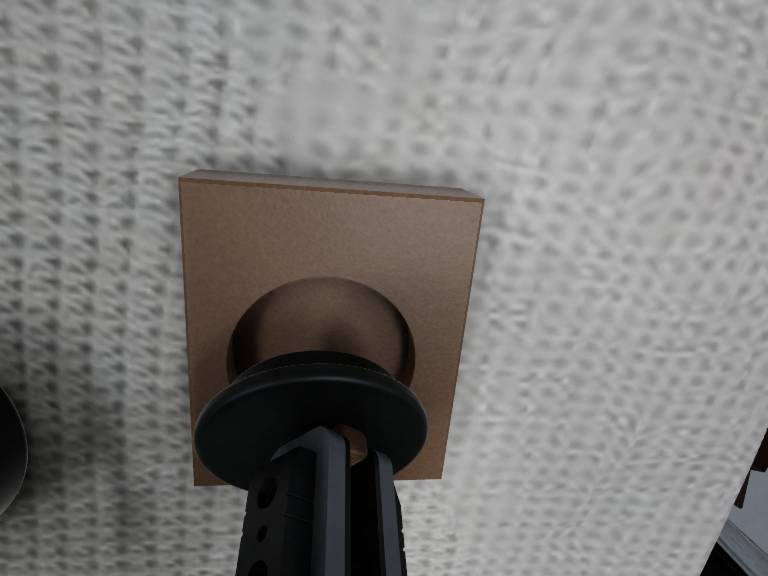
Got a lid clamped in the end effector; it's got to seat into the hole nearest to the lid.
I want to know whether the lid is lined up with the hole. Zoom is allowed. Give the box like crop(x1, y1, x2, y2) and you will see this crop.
crop(140, 150, 510, 520)
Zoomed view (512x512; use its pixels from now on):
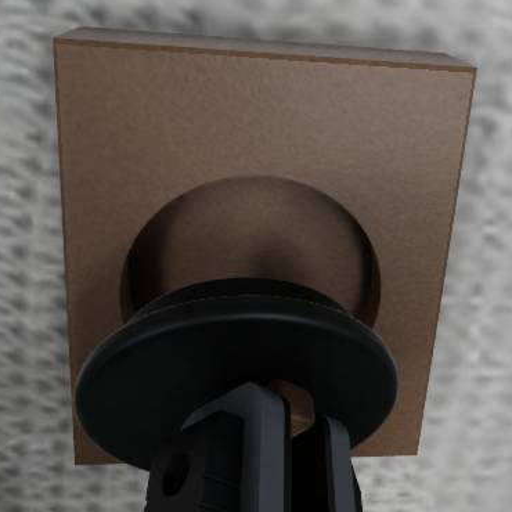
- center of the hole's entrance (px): (254, 298)
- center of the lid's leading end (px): (241, 354)
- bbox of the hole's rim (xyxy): [119, 174, 380, 406]
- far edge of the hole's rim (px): (255, 406)
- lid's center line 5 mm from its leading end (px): (242, 376)
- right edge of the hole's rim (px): (381, 292)
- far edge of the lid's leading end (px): (244, 415)
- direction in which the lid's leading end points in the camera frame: [-0.11, -0.67, 0.73]
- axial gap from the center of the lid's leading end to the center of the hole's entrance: 23 mm
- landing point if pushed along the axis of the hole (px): (241, 298)

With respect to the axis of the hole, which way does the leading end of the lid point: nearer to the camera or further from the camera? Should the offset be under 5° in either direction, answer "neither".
nearer

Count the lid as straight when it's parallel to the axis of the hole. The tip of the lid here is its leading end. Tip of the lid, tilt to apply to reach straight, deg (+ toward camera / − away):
-23°

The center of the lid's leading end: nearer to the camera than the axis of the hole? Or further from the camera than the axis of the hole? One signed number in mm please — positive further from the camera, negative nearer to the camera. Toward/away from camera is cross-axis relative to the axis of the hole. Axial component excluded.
0
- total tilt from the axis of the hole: 23°
